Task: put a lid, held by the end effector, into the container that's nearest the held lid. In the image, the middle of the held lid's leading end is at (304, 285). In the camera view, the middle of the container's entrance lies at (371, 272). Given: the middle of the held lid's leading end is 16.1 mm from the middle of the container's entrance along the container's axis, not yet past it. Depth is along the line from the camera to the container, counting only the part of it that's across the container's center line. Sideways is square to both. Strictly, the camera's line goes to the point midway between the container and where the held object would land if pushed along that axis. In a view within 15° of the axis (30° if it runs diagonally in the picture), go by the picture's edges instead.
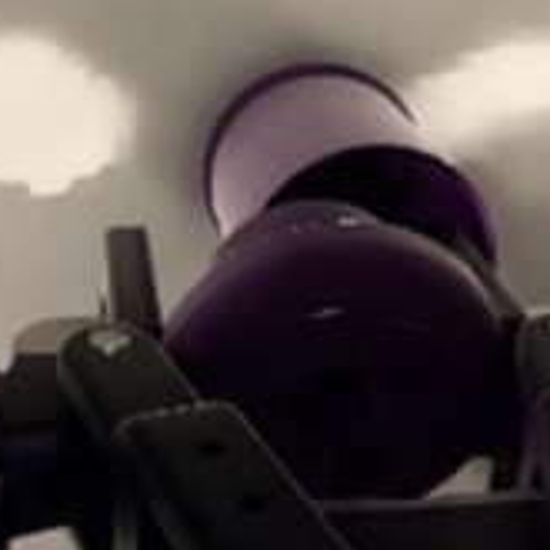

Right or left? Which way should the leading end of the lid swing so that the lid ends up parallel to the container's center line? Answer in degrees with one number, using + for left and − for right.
6
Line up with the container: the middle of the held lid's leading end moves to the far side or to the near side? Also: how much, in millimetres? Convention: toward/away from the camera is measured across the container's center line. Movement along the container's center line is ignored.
Far side, 11 mm
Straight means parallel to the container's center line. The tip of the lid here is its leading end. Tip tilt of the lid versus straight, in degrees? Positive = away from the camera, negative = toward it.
-11°
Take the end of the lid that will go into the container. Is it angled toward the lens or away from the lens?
Toward the lens
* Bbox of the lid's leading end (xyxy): [204, 200, 403, 363]
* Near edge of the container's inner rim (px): (320, 168)
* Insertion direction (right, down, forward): [-0.01, -0.36, 0.93]
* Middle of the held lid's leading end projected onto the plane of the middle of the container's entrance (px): (286, 244)
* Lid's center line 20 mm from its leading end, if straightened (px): (331, 349)
